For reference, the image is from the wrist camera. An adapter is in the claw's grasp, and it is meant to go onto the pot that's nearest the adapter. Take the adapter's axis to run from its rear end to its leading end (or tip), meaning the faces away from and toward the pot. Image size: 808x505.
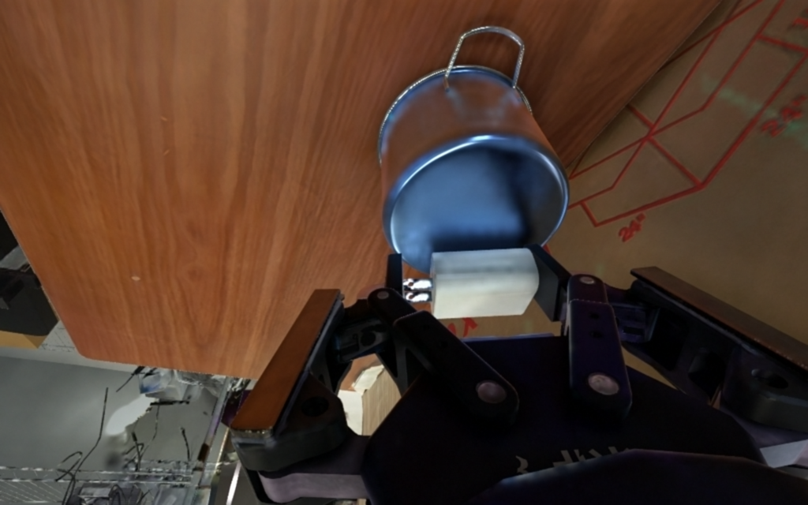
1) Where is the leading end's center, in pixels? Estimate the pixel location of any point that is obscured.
(474, 266)
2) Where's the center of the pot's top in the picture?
(476, 224)
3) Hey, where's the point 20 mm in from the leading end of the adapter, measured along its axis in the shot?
(481, 299)
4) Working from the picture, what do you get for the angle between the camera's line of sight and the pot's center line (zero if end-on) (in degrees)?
44.1°
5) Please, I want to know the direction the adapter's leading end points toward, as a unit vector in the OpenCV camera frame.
[-0.04, -0.80, 0.60]
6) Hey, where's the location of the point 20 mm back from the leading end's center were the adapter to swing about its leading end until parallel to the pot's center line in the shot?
(482, 296)
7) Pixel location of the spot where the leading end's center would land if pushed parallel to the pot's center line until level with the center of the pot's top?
(473, 261)
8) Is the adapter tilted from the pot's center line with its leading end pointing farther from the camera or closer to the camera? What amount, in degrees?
Closer, 6.1°
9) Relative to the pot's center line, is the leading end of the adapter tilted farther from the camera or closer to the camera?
Closer
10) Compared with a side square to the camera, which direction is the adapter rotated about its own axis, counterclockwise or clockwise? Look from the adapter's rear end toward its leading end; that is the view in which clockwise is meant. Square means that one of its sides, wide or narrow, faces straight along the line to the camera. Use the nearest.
Clockwise
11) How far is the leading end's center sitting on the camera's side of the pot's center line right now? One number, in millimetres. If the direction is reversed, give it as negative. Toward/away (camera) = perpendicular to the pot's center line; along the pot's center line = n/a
-26.4
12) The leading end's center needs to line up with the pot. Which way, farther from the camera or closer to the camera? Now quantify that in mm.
Closer, 26.4 mm
